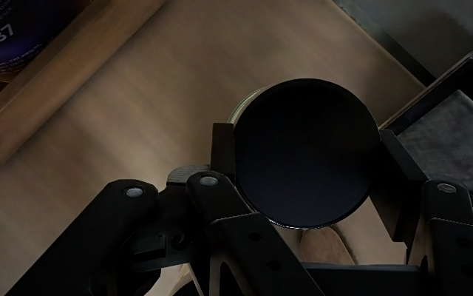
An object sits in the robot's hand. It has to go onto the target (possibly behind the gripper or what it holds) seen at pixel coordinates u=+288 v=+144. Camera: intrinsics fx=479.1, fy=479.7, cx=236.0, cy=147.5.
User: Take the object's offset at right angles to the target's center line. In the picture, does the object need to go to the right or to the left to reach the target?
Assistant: It needs to go to the left.

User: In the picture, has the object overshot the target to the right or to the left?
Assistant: It has overshot to the right.

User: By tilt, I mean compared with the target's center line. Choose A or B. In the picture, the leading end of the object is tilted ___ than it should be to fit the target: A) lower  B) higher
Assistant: B

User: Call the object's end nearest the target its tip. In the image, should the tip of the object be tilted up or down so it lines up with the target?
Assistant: down

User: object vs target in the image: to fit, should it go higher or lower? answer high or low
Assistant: high

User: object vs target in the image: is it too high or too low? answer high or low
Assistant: low

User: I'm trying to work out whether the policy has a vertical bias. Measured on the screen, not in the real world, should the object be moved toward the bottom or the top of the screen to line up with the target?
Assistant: Top
